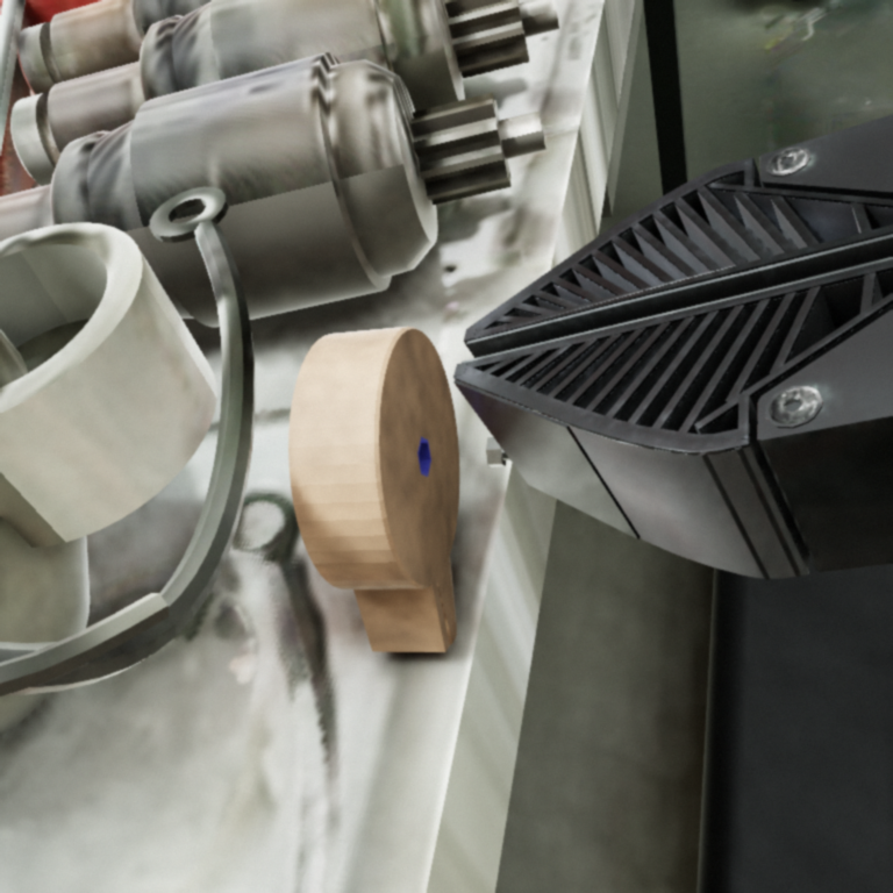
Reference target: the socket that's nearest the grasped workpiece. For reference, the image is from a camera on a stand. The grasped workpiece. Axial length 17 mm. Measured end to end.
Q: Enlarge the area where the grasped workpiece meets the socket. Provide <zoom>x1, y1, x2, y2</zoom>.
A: <zoom>380, 390, 530, 540</zoom>
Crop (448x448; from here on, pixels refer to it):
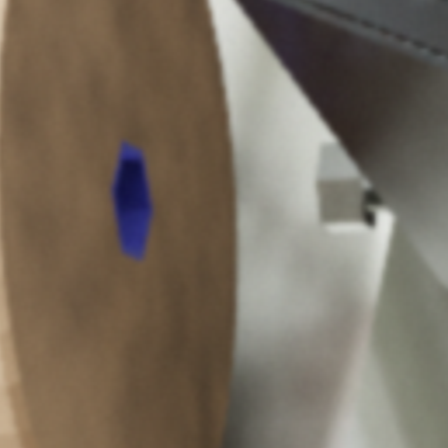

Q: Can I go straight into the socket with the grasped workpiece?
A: Yes. It's lined up and straight, so slide it straight in.
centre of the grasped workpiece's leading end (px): (326, 187)
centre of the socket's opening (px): (132, 201)
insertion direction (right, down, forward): [-0.96, 0.05, 0.28]
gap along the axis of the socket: 11.1 mm
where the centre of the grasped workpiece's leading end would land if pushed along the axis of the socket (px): (133, 197)
